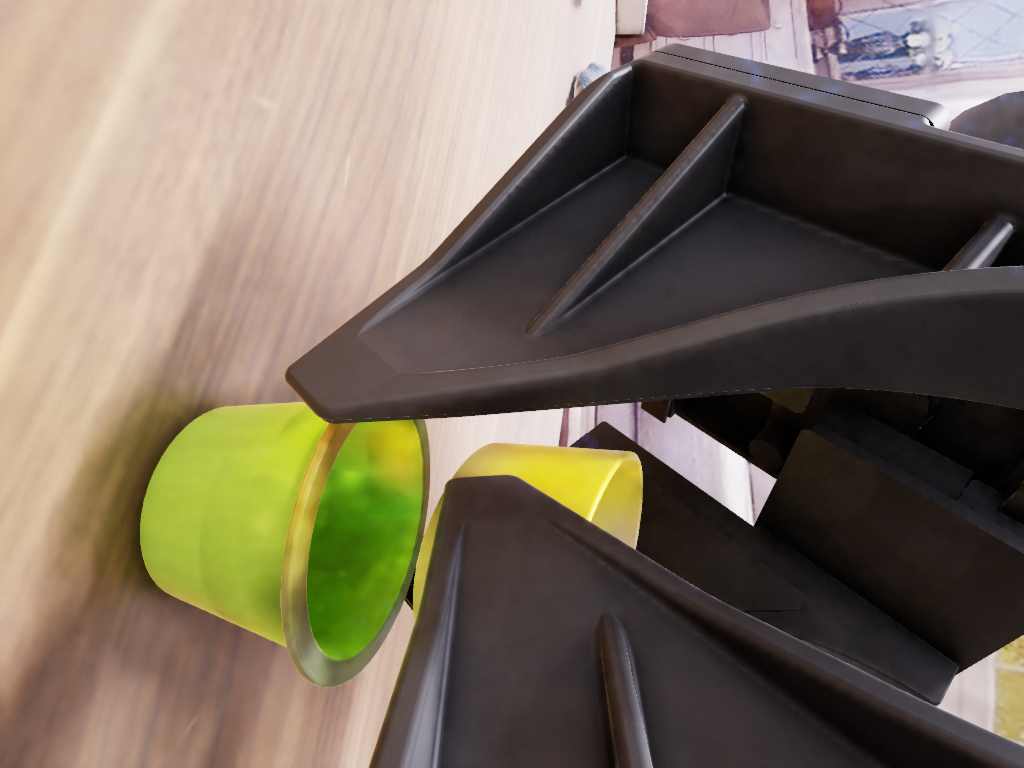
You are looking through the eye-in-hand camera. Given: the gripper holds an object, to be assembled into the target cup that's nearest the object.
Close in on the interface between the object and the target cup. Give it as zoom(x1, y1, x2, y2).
zoom(100, 258, 610, 768)
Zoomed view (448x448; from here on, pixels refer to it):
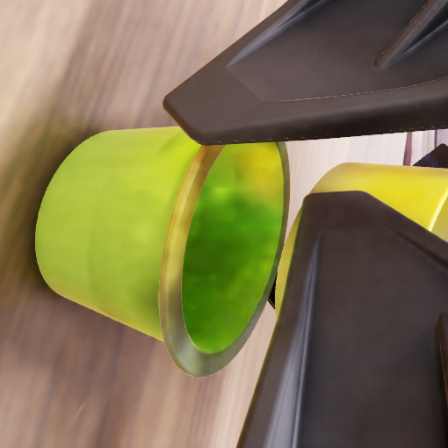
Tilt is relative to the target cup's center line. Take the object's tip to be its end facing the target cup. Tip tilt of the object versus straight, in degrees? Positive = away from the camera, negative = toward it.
+11°
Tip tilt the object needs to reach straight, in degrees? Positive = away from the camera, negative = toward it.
-11°
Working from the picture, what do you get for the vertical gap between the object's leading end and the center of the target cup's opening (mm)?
16.3 mm
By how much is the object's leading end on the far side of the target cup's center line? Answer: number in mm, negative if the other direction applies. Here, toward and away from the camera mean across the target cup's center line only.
12.2
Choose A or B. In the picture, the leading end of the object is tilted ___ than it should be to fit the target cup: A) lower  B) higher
B
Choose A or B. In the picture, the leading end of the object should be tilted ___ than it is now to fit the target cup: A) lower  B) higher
A
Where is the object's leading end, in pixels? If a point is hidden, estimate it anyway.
(328,250)
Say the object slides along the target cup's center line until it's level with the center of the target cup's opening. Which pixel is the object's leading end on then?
(263,239)
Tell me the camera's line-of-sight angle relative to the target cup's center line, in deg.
67 degrees
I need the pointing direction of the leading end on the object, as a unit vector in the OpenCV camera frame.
[-0.89, -0.19, 0.42]
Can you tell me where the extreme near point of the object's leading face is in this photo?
(285,239)
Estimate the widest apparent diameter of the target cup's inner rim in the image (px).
229 px
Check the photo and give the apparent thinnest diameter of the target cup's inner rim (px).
89 px
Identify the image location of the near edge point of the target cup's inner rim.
(191,226)
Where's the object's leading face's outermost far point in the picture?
(359,257)
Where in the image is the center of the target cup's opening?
(244,235)
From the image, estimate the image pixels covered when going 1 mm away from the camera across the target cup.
1.8
